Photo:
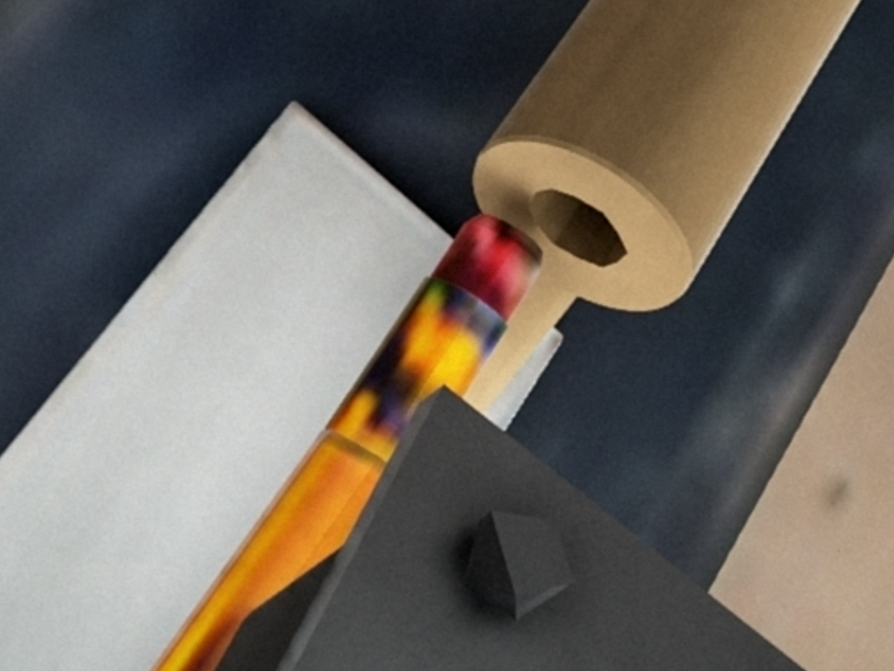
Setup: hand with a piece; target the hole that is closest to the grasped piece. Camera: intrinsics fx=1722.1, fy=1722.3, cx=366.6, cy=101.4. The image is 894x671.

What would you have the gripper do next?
Tilt the piece's back end 13° toward the viewer, pivoting on its leading end. Shift the piece 4 mm to the right and 2 mm toward the viewer. Then guide it straight in.
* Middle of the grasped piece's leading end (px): (513, 234)
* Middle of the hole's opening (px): (577, 228)
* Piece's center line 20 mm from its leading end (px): (380, 425)
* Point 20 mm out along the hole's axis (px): (459, 407)
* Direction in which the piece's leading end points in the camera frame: [0.57, -0.77, 0.30]
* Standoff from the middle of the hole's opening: 3 mm
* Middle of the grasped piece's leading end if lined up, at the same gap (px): (559, 254)
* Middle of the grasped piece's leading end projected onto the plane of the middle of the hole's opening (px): (530, 208)
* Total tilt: 13°
